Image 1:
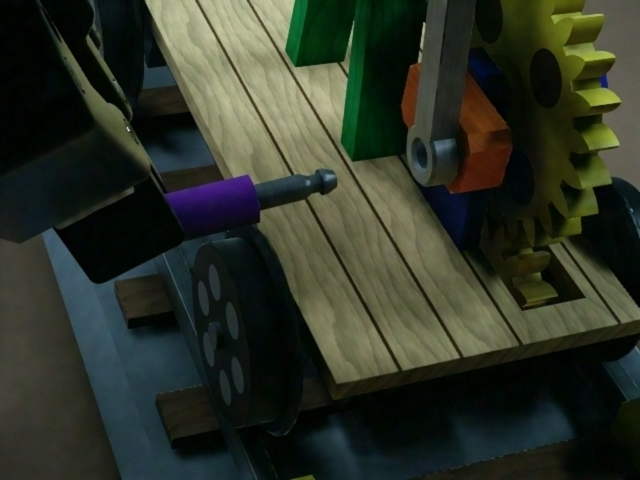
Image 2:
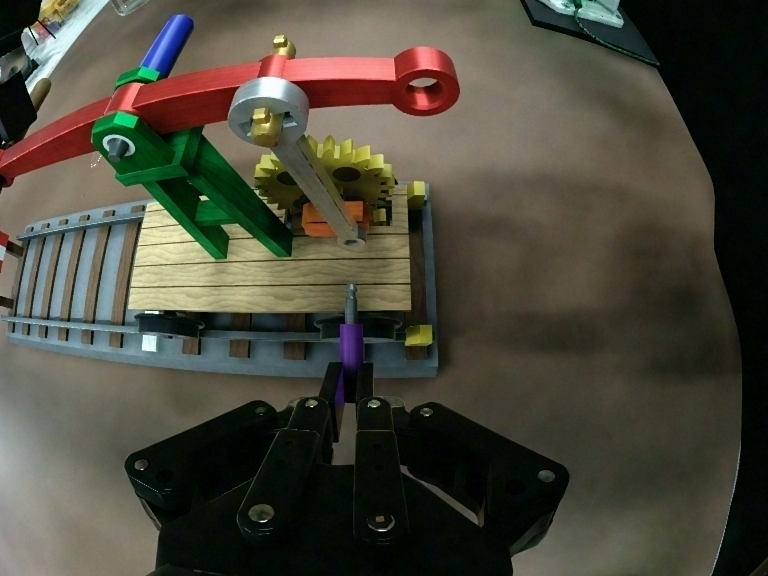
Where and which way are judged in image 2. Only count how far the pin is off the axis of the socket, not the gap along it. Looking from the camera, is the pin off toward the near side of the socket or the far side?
Far side
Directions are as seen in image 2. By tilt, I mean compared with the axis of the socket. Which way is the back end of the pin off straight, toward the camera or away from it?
Away from the camera, by 5°.
